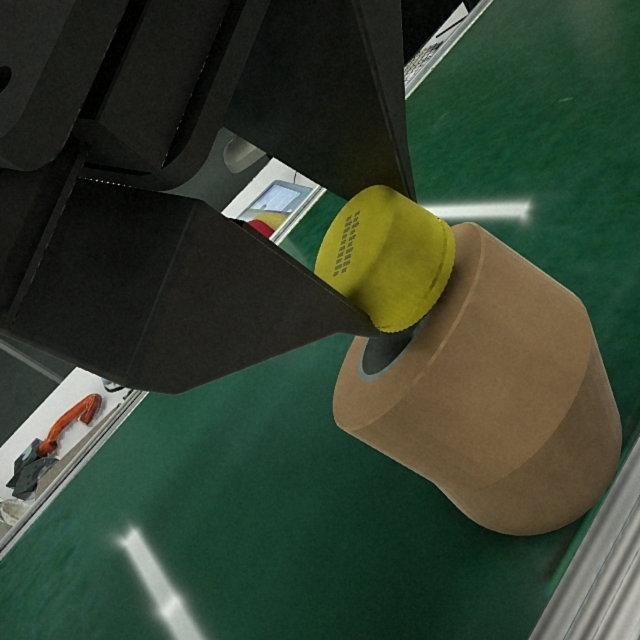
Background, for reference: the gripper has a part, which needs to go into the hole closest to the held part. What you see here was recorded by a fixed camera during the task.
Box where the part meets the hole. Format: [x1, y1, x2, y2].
[270, 120, 550, 400]
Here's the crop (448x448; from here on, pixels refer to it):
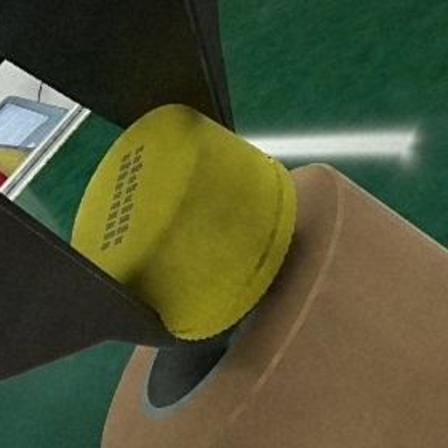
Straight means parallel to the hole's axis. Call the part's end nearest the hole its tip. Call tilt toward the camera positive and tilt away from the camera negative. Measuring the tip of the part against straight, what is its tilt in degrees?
-18°
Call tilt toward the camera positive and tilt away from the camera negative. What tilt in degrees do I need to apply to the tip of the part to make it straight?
+18°
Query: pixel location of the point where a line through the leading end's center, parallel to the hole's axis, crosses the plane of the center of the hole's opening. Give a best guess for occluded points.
(257, 272)
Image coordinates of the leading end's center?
(220, 247)
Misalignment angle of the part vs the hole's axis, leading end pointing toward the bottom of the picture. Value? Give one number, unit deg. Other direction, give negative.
-6
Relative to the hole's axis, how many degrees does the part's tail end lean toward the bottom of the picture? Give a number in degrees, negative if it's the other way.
6
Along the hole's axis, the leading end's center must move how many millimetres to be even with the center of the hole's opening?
7.5 mm
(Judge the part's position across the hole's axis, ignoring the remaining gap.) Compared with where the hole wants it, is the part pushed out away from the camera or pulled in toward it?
Pulled in
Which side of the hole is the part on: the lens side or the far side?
the lens side
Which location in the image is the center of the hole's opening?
(203, 323)
